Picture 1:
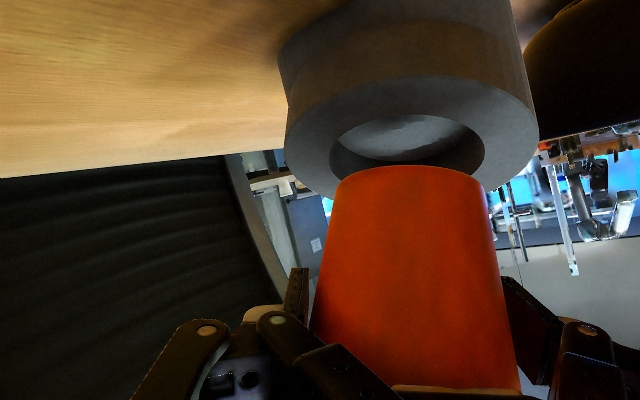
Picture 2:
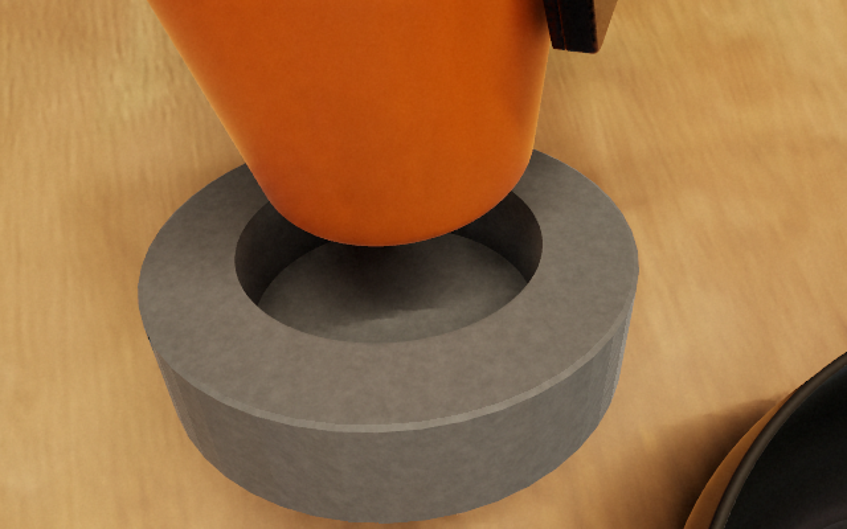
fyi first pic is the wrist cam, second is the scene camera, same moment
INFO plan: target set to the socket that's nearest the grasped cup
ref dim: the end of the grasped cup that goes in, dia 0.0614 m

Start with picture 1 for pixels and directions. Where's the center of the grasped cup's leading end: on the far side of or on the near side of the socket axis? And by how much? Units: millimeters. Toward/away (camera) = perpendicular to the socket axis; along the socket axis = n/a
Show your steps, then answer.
Picture 1: leading end at (407, 185), socket at (403, 162)
Picture 2: leading end at (397, 156), socket at (388, 236)
Let g be the gap along the axis, d the offset away from picture 1's camera, and s the offset to the right in picture 1
s ≈ 1.0 mm
In picture 1 it looks 9.2 mm out along the axis: 0.86 g + 0.52 d = 9.2
In picture 2 it looks 16.7 mm out along the axis: 0.82 g - 0.55 d - 0.16 s = 16.7
Solving: g = 15.4 mm, d = -7.7 mm
So: Near side, 7.7 mm
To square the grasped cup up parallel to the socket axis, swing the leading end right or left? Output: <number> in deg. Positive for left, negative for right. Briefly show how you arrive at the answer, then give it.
Leading end at (407, 185)
50 mm back along its center line: (405, 315)
If it were straight, that would be at (412, 313)
The difference has a component of 7.1 px left
At about 2.87 px/mm, that's 7.1 / 2.87 = 2.5 mm
Its tail end leans asin(2.5 / 50) = 3° that way, so its leading end points right
So: 3
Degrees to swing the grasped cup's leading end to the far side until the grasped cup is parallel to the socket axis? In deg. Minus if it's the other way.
11
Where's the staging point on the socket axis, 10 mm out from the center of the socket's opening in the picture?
(404, 182)
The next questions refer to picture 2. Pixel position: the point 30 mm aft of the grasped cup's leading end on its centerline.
(372, 27)
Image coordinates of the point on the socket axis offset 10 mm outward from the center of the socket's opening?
(385, 197)
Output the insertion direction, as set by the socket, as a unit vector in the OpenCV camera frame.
[0.04, 0.79, 0.61]
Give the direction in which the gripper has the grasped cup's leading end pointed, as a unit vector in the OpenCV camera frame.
[0.12, 0.66, 0.74]
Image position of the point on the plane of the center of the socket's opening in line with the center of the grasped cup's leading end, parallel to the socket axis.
(401, 217)
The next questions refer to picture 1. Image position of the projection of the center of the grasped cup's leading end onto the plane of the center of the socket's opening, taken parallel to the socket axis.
(405, 152)
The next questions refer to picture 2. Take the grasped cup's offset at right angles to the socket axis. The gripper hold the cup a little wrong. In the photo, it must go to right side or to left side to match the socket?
Left side
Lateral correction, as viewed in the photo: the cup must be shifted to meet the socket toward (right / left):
Left
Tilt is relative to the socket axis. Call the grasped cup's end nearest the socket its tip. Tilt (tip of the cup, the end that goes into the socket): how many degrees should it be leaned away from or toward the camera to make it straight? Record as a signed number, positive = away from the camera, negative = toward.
-10°
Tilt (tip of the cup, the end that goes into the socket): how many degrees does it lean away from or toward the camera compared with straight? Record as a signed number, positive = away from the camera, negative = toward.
10°
